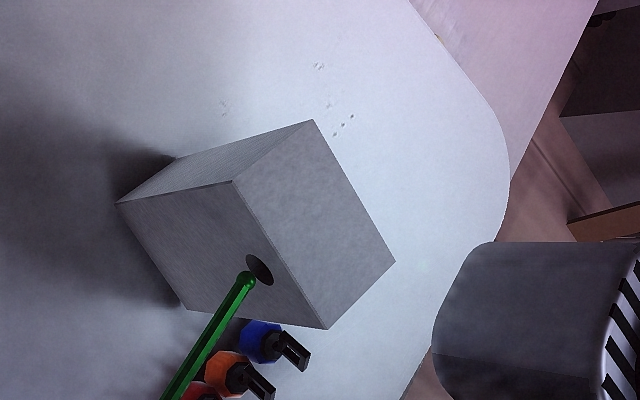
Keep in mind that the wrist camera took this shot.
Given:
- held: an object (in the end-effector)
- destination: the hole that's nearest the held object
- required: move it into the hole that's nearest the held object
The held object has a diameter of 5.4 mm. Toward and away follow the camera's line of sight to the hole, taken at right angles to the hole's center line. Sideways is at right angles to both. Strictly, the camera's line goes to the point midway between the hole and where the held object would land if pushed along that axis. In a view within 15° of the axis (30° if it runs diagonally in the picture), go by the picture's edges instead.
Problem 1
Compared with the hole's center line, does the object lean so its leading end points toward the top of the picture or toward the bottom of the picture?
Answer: up
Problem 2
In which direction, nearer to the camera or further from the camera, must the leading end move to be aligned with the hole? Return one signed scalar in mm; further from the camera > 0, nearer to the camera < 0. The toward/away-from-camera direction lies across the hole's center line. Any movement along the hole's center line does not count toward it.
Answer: 9.6
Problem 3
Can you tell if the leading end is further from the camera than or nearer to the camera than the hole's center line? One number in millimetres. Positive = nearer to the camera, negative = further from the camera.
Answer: 9.6
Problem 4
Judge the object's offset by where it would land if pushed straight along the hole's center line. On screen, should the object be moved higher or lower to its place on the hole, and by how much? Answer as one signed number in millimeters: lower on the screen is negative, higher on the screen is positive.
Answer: -0.9 mm
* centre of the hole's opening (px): (259, 270)
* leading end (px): (251, 272)
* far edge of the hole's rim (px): (253, 274)
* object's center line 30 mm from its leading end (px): (187, 371)
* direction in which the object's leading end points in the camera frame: [0.49, -0.78, 0.39]
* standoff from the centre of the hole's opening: 6.2 mm
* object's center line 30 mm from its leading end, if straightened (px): (164, 348)
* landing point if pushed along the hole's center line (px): (267, 258)
